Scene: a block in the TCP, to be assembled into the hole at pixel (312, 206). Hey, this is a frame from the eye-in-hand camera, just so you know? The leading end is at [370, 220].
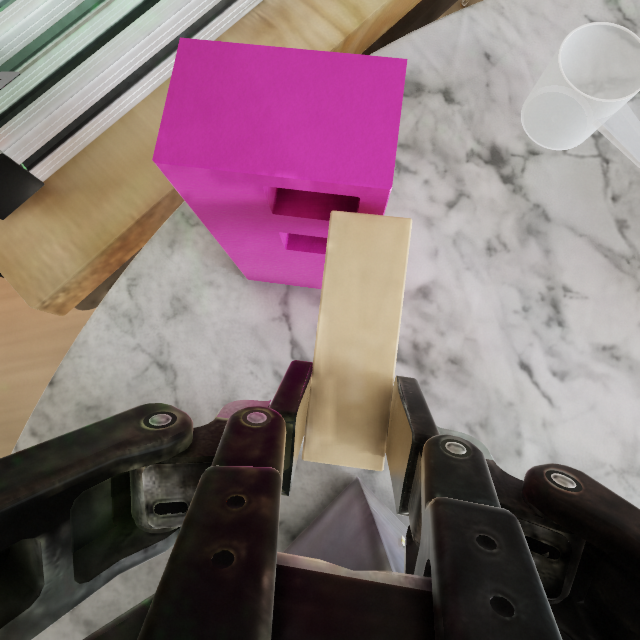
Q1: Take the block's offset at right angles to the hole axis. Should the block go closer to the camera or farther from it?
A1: Farther
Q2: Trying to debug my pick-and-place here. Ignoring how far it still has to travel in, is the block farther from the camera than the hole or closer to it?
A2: Closer
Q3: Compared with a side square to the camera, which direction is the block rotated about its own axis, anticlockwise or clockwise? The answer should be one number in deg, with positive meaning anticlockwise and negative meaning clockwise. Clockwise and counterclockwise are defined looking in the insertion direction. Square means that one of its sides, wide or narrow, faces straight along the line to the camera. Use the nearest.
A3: -2
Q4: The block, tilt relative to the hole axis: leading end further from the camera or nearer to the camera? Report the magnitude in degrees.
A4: nearer, 9°
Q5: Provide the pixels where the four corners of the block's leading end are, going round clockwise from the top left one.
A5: [330, 209], [413, 217], [405, 229], [332, 222]
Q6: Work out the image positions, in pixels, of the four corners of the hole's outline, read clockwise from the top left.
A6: [262, 185], [360, 197], [356, 224], [272, 214]
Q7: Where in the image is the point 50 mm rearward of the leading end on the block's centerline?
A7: [351, 378]
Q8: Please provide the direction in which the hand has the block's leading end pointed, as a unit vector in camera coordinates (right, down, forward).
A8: [0.12, -0.99, 0.01]
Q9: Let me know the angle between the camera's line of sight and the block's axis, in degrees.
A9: 75°
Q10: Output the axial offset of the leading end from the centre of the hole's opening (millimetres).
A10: 4 mm
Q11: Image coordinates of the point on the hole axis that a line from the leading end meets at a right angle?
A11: [311, 216]
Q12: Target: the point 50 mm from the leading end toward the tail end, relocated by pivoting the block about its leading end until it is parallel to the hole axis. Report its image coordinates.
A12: [349, 379]
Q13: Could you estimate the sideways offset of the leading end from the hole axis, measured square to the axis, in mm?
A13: 19 mm
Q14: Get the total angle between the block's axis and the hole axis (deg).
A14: 9°
